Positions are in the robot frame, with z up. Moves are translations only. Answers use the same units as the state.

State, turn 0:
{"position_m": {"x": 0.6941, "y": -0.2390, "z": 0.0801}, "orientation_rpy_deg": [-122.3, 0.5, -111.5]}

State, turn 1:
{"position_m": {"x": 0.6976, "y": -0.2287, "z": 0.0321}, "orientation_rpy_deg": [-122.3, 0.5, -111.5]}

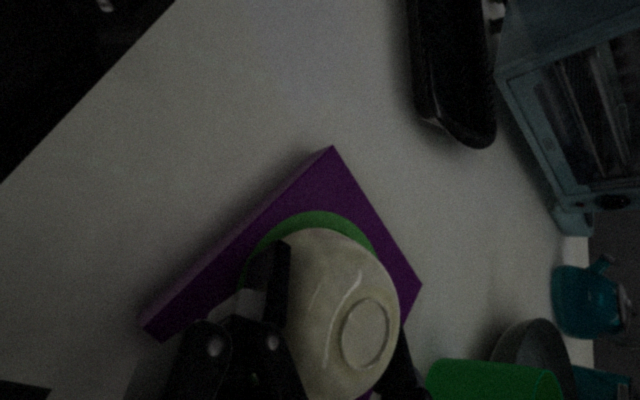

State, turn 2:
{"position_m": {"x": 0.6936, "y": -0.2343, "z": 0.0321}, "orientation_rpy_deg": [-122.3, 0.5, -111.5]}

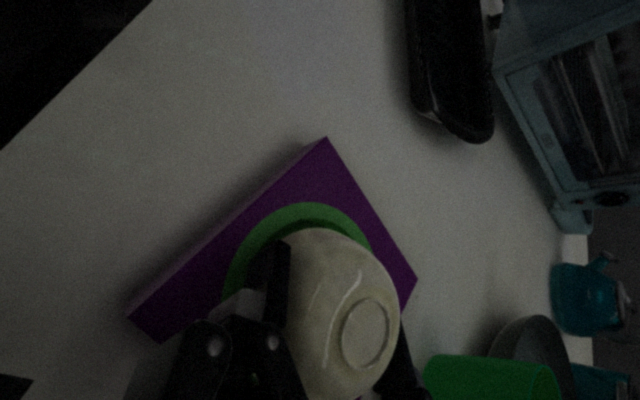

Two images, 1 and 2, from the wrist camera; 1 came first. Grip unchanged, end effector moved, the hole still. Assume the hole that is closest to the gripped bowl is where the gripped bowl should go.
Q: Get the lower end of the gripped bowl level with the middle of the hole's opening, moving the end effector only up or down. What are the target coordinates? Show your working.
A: Now at {"x": 0.6936, "y": -0.2343, "z": 0.0321}
Move by {"x": 0.0000, "y": 0.0000, "z": -0.0056}
x: 0.6936 + 0.0000 = 0.6936
y: -0.2343 + 0.0000 = -0.2343
z: 0.0321 - 0.0056 = 0.0265
So: {"x": 0.6936, "y": -0.2343, "z": 0.0265}
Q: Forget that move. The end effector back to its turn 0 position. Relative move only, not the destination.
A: {"x": 0.0005, "y": -0.0047, "z": 0.0480}
